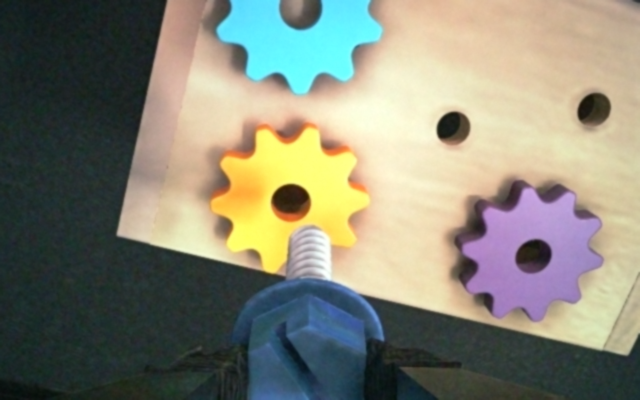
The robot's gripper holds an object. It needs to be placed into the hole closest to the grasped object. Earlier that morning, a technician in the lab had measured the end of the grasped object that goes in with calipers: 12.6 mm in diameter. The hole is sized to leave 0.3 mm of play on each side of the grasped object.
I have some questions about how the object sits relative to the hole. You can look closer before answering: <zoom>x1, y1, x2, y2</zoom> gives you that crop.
<zoom>190, 140, 380, 330</zoom>
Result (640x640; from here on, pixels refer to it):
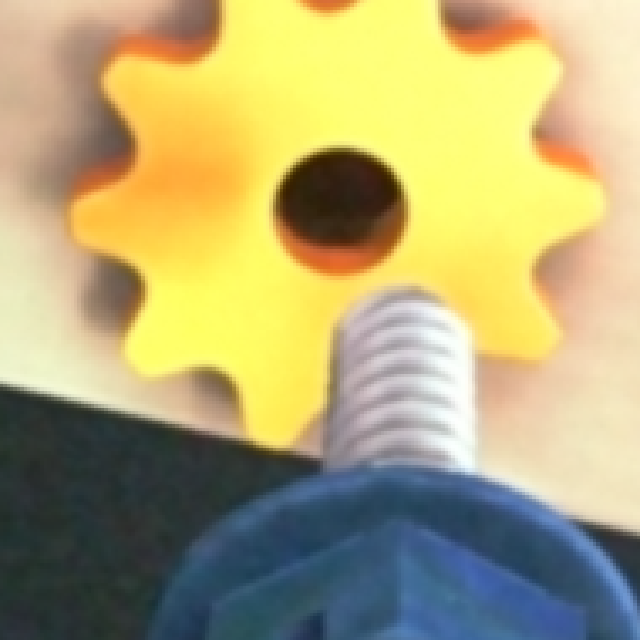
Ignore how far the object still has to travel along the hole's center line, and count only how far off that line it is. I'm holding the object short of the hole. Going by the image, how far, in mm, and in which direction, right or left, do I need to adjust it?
3.4 mm, left
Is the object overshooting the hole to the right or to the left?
right
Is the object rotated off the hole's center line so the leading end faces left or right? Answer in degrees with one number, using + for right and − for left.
6
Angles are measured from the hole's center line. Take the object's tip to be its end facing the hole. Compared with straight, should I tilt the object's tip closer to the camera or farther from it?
Farther from the camera.
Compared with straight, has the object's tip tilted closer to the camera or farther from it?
Closer to the camera.
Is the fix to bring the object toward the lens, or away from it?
Toward the lens, 2.6 mm.
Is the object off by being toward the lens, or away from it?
Away from the lens, 2.6 mm.
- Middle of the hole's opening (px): [340, 213]
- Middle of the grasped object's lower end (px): [395, 337]
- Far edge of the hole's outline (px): [349, 275]
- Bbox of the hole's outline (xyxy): [272, 148, 406, 276]
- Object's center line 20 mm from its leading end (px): [392, 463]
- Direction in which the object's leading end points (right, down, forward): [-0.01, -0.43, 0.90]
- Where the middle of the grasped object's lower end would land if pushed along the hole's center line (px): [377, 232]
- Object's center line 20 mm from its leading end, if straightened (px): [412, 432]
